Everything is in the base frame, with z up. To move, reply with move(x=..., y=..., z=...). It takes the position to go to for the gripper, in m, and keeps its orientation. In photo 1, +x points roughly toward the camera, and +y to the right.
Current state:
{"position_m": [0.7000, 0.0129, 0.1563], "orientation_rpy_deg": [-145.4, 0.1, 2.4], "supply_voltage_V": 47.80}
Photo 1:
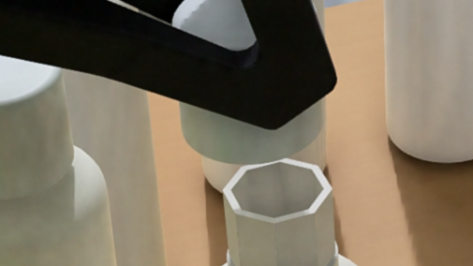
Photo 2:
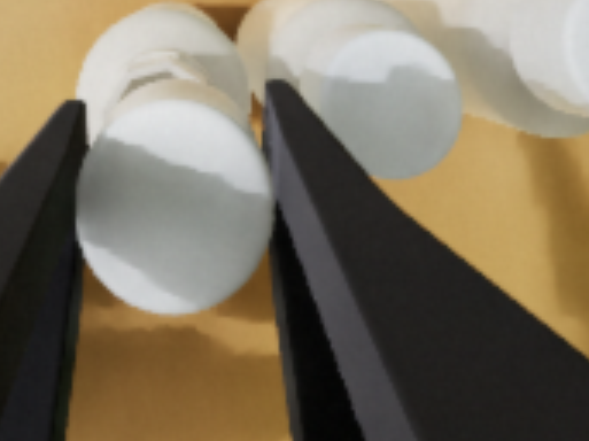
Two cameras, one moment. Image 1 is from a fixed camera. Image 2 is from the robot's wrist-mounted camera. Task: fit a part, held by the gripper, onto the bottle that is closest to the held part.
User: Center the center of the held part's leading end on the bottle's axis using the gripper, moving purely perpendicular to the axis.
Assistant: move(x=0.6969, y=0.0165, z=0.1563)
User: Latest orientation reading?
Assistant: [-145.4, 0.1, 2.4]
